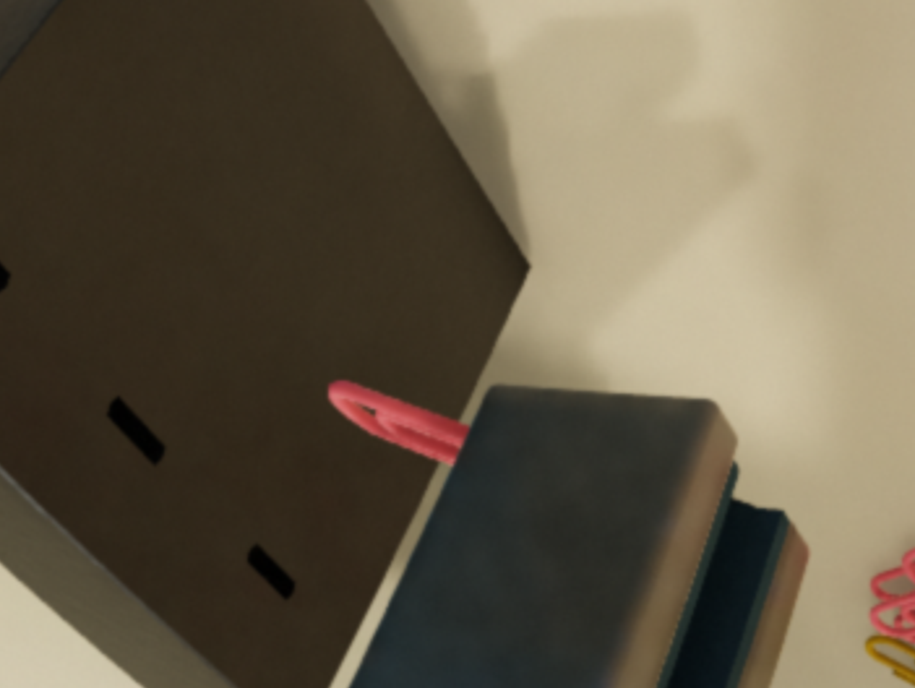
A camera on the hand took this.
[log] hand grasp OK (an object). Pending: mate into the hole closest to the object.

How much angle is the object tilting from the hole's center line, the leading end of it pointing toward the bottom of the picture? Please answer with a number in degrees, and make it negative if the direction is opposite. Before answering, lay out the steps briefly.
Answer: Leading end at (336, 398)
10 mm back along its center line: (412, 428)
If it were straight, that would be at (424, 407)
The difference has a component of 22.4 px toward the bottom of the picture
At about 11.2 px/mm, that's 22.4 / 11.2 = 2.0 mm
Its tail end leans asin(2.0 / 10) = 12° that way, so its leading end points toward the top of the picture
=> -12
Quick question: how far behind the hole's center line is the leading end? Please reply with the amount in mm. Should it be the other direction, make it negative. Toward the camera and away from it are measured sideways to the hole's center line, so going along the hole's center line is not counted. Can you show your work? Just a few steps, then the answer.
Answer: Leading end at (336, 398), hole at (136, 431)
Gap along the axis ≈ 24.2 mm
Pushed straight in, it lands at (152, 378)
Its miss has a component of 8.7 px away from the viewer
Scale that way ≈ 7.04 px/mm
Offset = 8.7 / 7.04 = 1.2 mm
=> 1.2
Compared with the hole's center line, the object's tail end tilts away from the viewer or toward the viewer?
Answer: Toward
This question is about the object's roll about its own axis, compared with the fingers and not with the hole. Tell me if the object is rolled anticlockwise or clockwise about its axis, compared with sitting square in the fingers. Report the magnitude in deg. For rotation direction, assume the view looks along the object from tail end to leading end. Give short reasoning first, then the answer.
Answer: Across its leading end, its midline runs from (332, 404) to (339, 393)
Square in the fingers, that would run from (332, 404) to (340, 393)
So it's rolled about 1° anticlockwise
=> Anticlockwise, 1°
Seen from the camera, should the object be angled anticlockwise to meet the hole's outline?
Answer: No
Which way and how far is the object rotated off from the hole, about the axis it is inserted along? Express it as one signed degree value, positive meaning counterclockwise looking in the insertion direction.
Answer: +4°
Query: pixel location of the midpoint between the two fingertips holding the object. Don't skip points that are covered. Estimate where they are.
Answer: (653, 477)
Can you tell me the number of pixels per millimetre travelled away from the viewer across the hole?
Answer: 7.1
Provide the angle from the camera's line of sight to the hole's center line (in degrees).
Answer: 44°
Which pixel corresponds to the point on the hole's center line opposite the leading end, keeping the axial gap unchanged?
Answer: (320, 458)
